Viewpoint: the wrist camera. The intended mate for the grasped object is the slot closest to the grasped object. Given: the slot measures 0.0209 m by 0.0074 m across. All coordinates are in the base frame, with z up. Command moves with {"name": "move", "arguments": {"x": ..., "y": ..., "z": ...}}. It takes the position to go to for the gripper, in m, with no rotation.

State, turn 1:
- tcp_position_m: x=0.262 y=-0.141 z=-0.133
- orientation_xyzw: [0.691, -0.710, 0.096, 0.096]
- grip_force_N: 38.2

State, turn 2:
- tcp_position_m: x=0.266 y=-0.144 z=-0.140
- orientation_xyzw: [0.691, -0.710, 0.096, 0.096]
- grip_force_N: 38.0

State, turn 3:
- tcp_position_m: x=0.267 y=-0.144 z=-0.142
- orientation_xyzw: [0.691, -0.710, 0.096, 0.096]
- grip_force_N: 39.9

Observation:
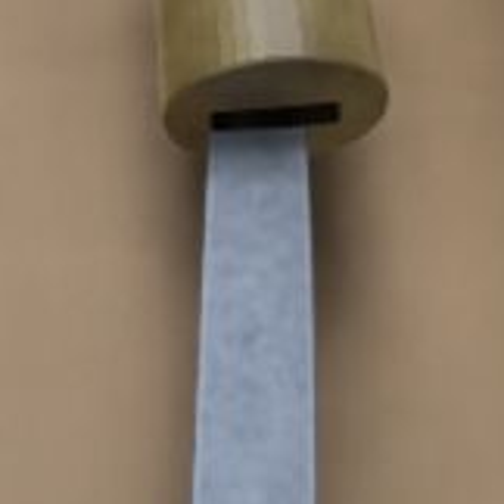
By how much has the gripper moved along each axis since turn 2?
x=0.001 y=0.000 z=-0.002

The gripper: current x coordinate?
0.267 m

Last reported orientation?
[0.691, -0.710, 0.096, 0.096]
